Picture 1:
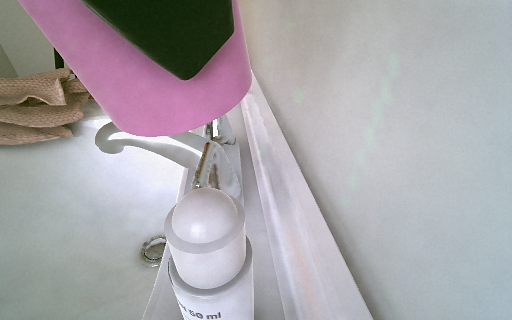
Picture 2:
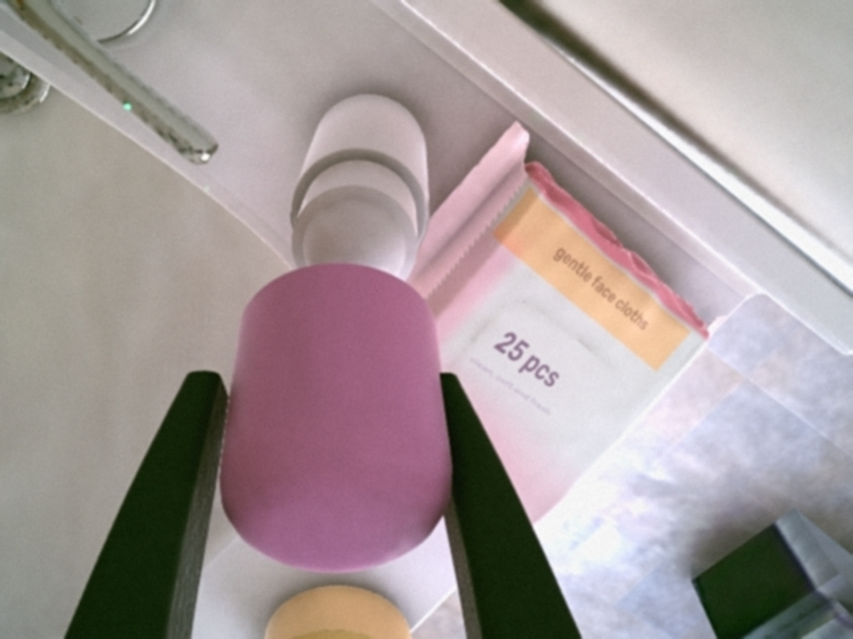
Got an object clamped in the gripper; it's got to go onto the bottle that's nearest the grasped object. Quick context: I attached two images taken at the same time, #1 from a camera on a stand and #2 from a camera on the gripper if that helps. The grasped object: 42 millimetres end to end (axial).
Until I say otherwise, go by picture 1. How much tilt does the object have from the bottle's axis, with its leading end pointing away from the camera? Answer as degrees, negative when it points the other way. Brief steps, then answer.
If it were straight, the object would be seen about 73° from end-on
It's seen about 64° from end-on
Its tail end leans 73 - 64 = 9° towards the camera, so its leading end points away from the camera
So: 9
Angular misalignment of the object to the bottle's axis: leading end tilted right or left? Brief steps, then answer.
Leading end at [183, 89]
10 mm back along its center line: [166, 50]
If it were straight, that would be at [176, 47]
The difference has a component of 10.4 px left
At about 4.52 px/mm, that's 10.4 / 4.52 = 2.3 mm
Its tail end leans asin(2.3 / 10) = 13° that way, so its leading end points right
So: Right
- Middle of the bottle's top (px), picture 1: [202, 196]
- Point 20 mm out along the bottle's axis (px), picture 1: [194, 148]
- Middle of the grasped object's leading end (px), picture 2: [339, 339]
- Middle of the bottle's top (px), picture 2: [352, 263]
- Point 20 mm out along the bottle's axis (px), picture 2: [346, 299]
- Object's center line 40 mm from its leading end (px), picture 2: [337, 523]
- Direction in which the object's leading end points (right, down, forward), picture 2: [-0.07, -0.67, 0.74]
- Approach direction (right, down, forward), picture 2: [-0.03, -0.43, 0.90]
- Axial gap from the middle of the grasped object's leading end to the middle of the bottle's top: 38.0 mm
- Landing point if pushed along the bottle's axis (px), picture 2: [350, 264]
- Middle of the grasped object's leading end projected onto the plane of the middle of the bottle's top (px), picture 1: [201, 196]
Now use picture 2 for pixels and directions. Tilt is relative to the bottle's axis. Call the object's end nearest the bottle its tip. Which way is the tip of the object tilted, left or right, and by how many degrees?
Left, 6 degrees
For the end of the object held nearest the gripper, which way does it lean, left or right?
right
